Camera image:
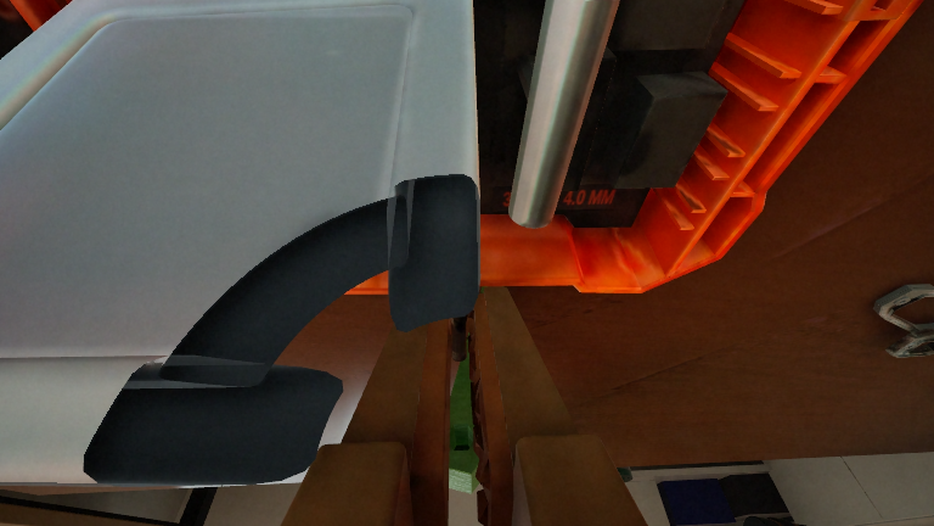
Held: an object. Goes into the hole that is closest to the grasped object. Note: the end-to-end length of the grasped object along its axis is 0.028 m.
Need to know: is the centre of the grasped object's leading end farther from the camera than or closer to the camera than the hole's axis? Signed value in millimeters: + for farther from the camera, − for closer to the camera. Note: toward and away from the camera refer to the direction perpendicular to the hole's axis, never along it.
+8

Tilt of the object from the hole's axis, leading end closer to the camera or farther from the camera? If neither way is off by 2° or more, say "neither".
Closer

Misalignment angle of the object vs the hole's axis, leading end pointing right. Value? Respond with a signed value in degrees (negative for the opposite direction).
-2.1

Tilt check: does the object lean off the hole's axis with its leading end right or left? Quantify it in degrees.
Left, 2.1°

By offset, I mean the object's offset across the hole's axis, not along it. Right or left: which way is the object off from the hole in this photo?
It's off to the right.
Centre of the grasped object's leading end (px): [459, 357]
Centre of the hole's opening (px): [461, 436]
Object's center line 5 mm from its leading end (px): [458, 335]
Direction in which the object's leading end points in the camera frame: [0.01, 0.92, 0.40]
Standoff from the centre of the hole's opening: 19 mm
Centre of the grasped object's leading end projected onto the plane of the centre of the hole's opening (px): [461, 396]
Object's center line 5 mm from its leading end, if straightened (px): [458, 344]
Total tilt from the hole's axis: 24.5°
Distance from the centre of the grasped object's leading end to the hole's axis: 9 mm
